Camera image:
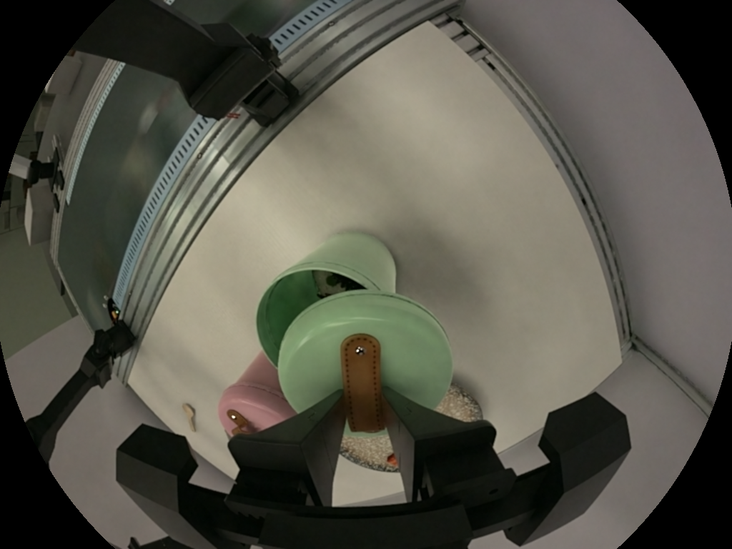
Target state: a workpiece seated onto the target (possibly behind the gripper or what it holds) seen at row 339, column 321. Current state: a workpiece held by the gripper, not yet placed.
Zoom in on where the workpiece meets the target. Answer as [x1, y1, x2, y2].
[160, 149, 560, 549]
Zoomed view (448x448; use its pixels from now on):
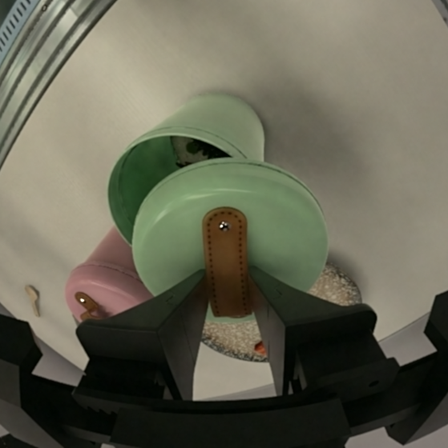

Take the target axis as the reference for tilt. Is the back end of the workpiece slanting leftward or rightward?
It slants rightward.

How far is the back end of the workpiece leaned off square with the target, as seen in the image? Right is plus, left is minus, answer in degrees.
7.7°

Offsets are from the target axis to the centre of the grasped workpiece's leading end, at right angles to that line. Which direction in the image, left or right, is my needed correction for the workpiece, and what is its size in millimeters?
Left, 34.3 mm

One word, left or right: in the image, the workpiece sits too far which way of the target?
right

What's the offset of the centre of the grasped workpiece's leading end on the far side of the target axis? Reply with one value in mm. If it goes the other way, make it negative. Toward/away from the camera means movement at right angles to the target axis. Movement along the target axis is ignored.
2.1

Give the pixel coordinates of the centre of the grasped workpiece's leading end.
(230, 245)

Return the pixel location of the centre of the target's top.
(180, 213)

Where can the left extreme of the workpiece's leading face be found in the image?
(135, 223)

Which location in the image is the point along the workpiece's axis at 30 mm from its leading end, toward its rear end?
(232, 283)

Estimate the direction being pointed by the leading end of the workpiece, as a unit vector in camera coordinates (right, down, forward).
[-0.03, -0.33, 0.94]

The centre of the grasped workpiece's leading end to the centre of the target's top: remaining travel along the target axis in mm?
13.8 mm

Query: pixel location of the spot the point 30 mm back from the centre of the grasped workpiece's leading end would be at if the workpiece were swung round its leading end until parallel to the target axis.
(224, 281)

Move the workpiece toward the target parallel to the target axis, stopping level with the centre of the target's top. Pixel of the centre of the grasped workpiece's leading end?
(232, 232)

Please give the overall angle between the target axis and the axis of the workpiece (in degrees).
7.7 degrees
